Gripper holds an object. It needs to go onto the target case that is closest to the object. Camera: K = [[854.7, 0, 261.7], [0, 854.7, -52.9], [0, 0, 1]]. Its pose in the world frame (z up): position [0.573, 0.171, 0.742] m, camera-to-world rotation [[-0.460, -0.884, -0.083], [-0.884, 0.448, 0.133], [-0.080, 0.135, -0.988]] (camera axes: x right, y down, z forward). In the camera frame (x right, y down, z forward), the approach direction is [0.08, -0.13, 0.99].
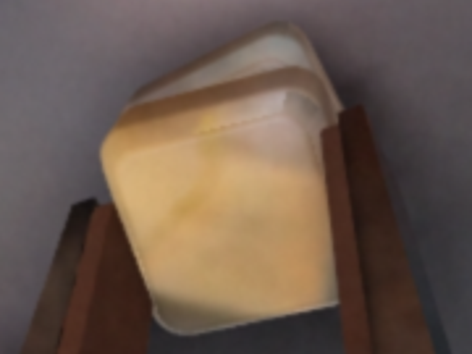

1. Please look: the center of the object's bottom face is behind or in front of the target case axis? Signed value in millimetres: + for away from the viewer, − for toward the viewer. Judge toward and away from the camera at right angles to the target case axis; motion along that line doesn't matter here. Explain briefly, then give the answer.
Leading end at (243, 184), target case at (243, 171)
Gap along the axis ≈ 0.9 mm
Pushed straight on, it lands at (243, 182)
Its miss has a component of 10.4 px away from the viewer
Scale that way ≈ 6.12 px/mm
Offset = 10.4 / 6.12 = 1.7 mm
So: +1.7
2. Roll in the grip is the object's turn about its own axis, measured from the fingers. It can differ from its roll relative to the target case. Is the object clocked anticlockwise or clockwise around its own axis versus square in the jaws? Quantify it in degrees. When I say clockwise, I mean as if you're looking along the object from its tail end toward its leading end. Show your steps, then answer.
Across its leading end, its midline runs from (141, 209) to (348, 159)
Square in the fingers, that would run from (145, 218) to (344, 150)
So it's rolled about 5° clockwise
So: Clockwise, 5 degrees
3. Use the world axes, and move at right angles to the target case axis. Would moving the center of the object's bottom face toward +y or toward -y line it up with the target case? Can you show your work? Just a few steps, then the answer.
Move to the right ≈ -0.5 mm, along [-0.66, -0.75, 0.00]
Move away from the viewer ≈ -1.7 mm, along [-0.75, 0.66, 0.00]
y: -0.5 × -0.75 + -1.7 × 0.66 = -0.7 mm
So: -y
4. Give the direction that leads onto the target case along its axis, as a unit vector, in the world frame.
[0.00, 0.00, -1.00]
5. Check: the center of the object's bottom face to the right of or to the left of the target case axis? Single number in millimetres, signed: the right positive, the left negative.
+0.5
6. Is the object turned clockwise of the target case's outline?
Yes.
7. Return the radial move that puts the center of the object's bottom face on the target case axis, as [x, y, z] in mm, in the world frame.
[1.6, -0.7, 0.0]
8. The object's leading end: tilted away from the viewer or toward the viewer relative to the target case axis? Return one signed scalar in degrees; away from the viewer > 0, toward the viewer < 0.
-2
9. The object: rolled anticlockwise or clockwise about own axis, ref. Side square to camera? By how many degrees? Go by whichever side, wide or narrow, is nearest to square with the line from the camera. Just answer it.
Anticlockwise, 31 degrees
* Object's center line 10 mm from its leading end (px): (234, 215)
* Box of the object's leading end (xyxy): [108, 55, 378, 305]
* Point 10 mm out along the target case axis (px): (236, 199)
